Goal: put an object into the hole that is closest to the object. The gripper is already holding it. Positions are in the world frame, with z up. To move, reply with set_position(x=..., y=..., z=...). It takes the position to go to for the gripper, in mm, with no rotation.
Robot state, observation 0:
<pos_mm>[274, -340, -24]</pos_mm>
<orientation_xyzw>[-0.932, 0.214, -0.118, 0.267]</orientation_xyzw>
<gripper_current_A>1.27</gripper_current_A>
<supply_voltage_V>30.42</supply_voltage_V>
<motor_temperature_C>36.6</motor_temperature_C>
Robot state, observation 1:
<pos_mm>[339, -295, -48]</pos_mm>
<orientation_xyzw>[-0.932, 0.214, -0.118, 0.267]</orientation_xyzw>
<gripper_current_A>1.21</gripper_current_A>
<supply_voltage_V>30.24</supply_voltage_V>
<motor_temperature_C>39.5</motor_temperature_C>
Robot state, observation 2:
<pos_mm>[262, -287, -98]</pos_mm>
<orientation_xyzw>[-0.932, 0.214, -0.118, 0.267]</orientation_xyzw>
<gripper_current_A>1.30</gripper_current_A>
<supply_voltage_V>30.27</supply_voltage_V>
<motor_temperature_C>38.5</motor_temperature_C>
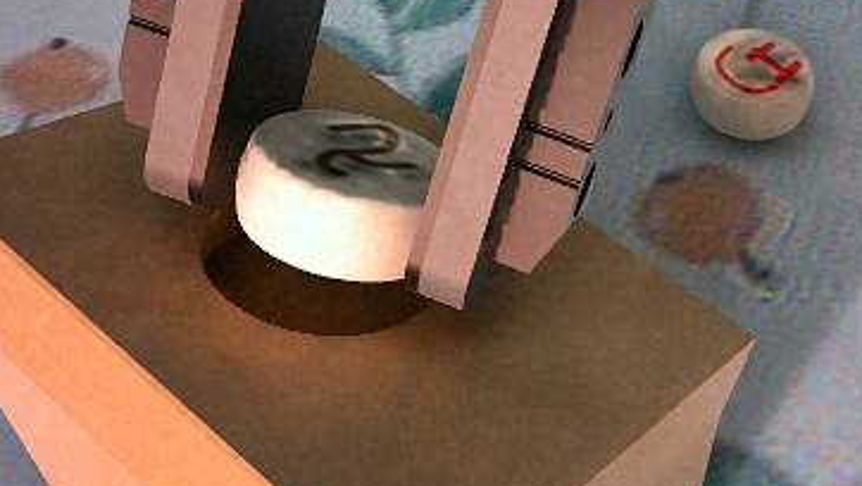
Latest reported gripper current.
1.30 A
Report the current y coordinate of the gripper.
-287
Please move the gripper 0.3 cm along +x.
set_position(x=265, y=-287, z=-98)
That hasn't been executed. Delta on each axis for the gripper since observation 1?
[-77, 8, -50]
